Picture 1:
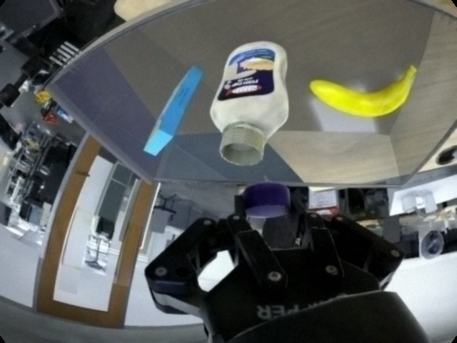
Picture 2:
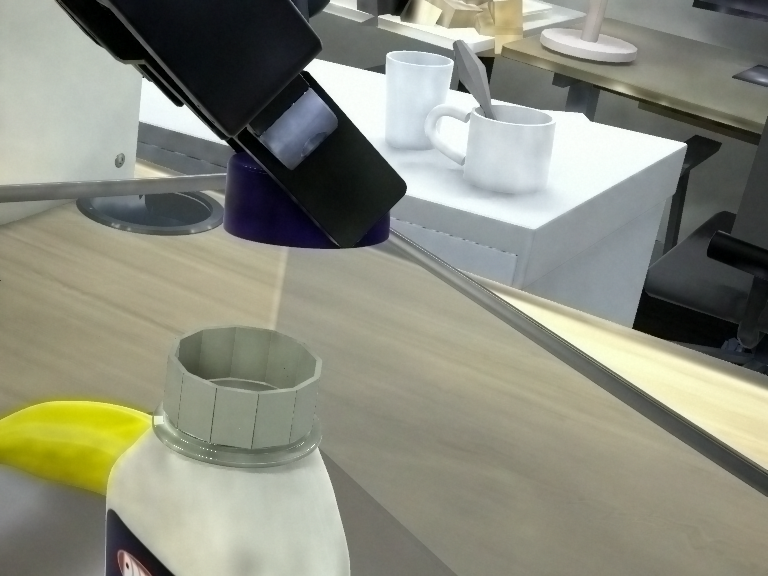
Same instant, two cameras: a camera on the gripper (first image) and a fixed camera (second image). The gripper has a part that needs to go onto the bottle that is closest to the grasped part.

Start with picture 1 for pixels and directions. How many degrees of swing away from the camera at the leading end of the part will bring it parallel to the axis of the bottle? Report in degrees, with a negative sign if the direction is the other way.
-1
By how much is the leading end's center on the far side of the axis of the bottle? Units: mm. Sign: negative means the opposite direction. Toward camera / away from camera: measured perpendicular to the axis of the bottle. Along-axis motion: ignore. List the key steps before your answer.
Picture 1: leading end at x=265, y=192, bottle at x=241, y=155
Picture 2: leading end at x=305, y=231, bottle at x=246, y=357
Let g be the gap along the axis, d the offset away from picture 1's camera, and s the offset to the right in picture 1
s ≈ 24.3 mm
In picture 1 it looks 28.0 mm out along the axis: 0.85 g + 0.52 d - 0.05 s = 28.0
In picture 2 it looks 10.6 mm across the axis (right is positive): 0.94 d - 0.33 s = 10.6
Solving: g = 22.3 mm, d = 19.8 mm
So: 19.8
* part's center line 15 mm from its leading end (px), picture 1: x=266, y=209
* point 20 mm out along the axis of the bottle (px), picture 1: x=237, y=176
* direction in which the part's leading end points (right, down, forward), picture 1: [0.01, -0.89, 0.46]
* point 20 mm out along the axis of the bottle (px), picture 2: x=256, y=279
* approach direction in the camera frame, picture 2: [-0.15, 0.91, 0.38]
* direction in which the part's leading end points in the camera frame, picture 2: [-0.08, 0.97, 0.24]
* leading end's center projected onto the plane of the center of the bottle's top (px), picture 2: x=294, y=311
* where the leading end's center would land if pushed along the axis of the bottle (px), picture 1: x=267, y=169
